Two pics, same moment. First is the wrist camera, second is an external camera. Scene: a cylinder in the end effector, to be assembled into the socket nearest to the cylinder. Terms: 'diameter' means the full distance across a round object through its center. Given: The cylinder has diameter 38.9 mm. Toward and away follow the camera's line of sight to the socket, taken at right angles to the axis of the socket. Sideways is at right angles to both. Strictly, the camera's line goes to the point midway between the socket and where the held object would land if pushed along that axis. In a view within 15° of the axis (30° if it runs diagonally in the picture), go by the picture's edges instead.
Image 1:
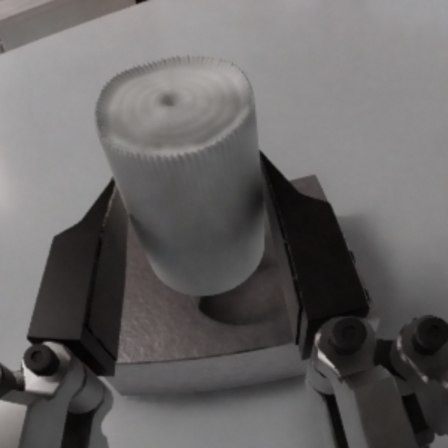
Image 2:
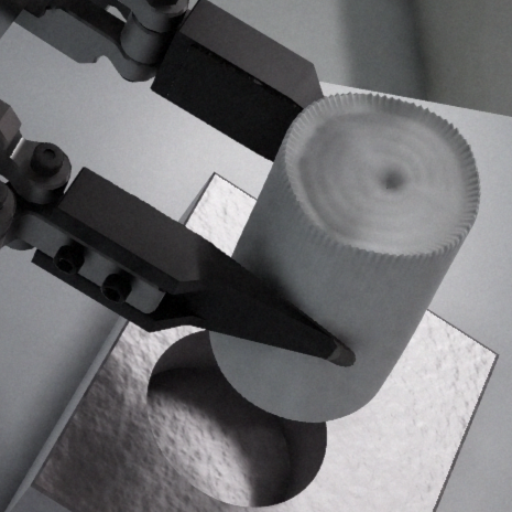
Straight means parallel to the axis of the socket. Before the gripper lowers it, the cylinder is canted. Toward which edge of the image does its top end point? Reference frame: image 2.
Left
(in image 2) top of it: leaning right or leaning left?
left
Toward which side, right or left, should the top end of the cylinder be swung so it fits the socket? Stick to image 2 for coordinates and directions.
right
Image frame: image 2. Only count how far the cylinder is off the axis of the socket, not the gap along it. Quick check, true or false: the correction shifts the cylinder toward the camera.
True
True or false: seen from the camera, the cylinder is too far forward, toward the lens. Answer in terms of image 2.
False
